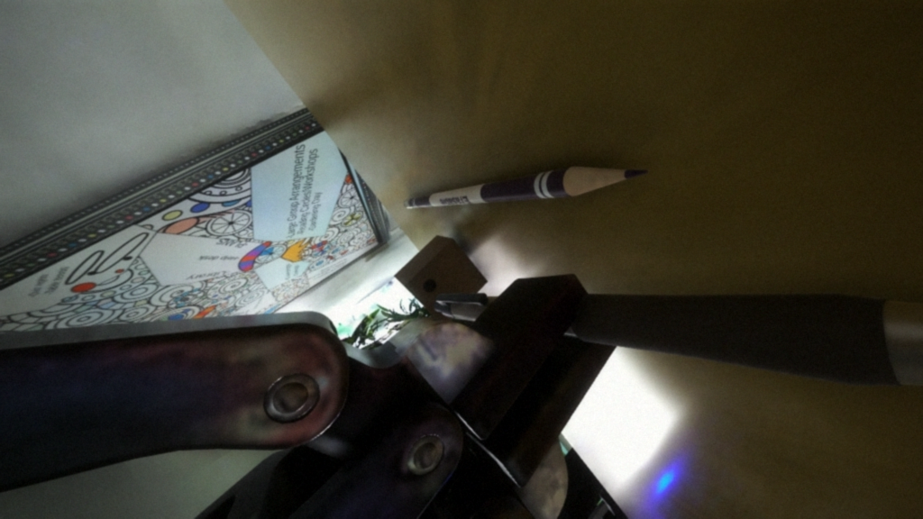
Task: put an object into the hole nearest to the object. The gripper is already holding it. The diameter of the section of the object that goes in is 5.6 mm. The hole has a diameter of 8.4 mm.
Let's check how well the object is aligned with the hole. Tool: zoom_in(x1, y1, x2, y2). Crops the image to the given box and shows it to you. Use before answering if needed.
zoom_in(380, 250, 480, 350)
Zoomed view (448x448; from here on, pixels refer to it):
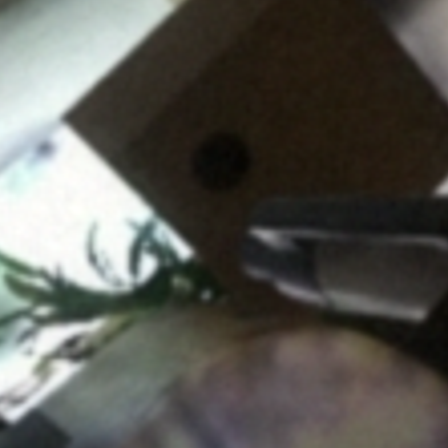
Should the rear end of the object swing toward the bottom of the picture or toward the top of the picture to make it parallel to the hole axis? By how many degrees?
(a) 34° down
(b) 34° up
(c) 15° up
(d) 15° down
d
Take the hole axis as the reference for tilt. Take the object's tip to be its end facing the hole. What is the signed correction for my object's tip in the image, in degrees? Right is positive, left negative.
4°
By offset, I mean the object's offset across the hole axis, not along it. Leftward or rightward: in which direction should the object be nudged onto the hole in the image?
Rightward
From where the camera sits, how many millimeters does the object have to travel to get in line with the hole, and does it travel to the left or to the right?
7 mm, to the right
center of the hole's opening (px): (221, 162)
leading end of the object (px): (260, 251)
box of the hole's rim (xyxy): [191, 132, 250, 192]
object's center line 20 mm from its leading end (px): (340, 257)
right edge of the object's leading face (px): (283, 248)
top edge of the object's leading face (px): (257, 226)
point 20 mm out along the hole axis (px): (273, 200)
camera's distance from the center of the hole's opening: 17.2 cm
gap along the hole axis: 34 mm
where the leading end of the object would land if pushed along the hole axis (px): (174, 177)
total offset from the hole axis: 7 mm
